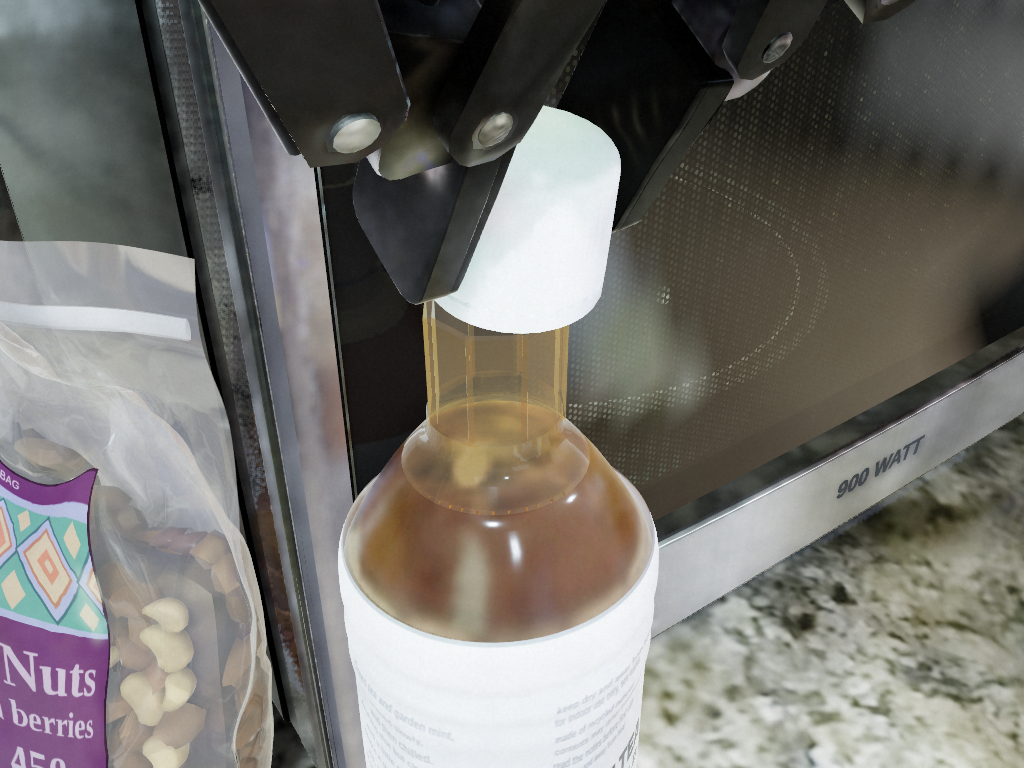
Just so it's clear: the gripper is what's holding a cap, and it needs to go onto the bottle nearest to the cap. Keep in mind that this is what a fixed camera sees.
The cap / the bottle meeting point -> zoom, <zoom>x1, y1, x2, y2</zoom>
<zoom>330, 80, 670, 420</zoom>
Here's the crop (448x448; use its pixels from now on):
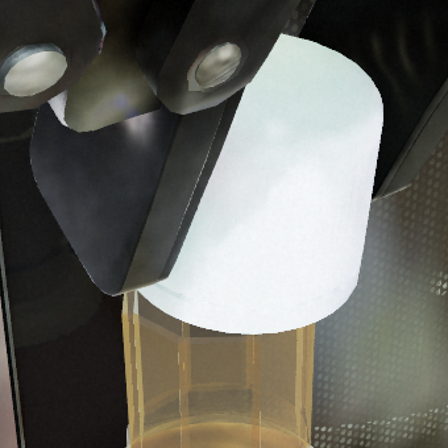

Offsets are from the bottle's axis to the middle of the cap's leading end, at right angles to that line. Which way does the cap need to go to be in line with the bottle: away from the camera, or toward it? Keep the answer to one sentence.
It needs to go toward the camera.

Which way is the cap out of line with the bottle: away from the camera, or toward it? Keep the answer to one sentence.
It is out of line away from the camera.

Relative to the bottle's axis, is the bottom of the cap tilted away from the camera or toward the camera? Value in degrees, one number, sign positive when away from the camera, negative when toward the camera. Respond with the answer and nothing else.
7

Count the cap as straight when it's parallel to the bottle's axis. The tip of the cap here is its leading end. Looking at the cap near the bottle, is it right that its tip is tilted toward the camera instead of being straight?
No

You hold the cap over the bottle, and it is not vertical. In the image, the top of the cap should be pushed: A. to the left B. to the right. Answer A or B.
A

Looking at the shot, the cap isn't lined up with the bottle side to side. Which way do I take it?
Left

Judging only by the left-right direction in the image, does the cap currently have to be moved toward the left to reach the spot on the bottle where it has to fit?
Yes
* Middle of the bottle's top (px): [217, 293]
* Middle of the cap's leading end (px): [241, 259]
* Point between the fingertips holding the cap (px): [217, 185]
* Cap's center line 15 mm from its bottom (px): [249, 155]
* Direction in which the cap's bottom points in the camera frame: [-0.06, 0.75, 0.66]
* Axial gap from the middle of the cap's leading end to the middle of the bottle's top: 3.9 mm
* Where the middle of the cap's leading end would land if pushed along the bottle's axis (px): [241, 285]
